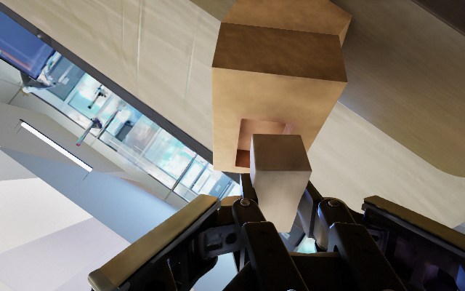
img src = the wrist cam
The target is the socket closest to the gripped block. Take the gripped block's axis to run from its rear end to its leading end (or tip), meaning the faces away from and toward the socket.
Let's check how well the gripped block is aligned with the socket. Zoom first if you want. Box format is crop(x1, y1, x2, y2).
crop(160, 10, 380, 230)
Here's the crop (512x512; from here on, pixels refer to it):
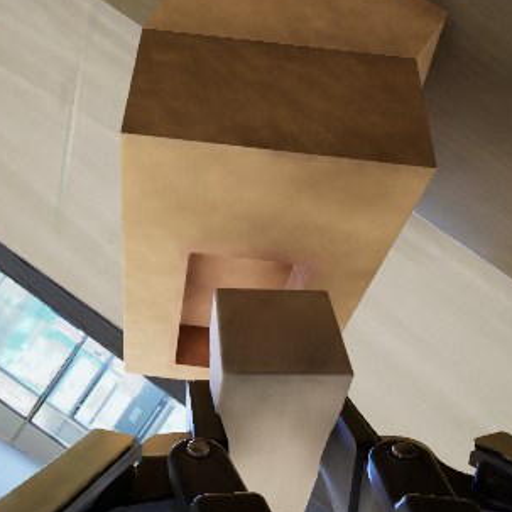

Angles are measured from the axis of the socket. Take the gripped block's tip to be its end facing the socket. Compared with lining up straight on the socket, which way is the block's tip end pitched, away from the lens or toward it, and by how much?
Away from the lens, 15°

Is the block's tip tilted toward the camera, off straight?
No.

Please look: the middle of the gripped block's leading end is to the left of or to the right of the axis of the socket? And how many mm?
right, 7.0 mm

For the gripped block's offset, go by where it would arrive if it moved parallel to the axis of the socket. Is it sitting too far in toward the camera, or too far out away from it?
Too far in toward the camera

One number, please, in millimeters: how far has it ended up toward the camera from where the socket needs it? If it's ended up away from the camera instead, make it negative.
+9.3 mm

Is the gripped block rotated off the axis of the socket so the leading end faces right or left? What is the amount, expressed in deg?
left, 8 deg

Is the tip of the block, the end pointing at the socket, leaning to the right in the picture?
No
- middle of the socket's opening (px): (233, 322)
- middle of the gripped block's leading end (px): (255, 369)
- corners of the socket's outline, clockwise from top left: (189, 251), (313, 266), (267, 374), (174, 364)
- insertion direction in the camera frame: [0.10, -0.84, 0.54]
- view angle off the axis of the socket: 58 deg
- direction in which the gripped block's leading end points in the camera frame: [-0.01, -0.67, 0.74]
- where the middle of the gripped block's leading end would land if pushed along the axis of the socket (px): (256, 306)
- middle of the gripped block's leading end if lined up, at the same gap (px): (230, 383)
